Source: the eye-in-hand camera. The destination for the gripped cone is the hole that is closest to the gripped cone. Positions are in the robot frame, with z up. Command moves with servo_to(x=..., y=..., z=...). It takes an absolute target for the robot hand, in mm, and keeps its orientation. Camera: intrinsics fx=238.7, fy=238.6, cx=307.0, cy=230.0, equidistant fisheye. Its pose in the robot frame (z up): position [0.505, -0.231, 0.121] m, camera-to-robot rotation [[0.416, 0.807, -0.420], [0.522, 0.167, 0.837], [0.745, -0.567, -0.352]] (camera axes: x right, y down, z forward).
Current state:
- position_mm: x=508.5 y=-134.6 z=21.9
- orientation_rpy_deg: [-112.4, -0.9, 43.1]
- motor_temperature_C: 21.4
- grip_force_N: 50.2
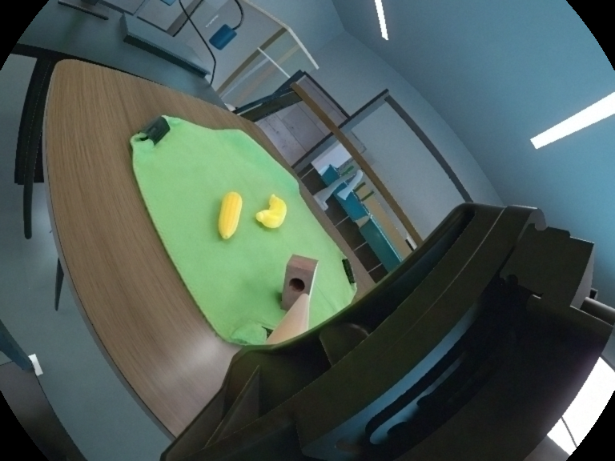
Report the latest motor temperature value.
21.4 C
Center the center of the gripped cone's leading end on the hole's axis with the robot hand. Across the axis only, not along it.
servo_to(x=506.9, y=-135.7, z=8.7)
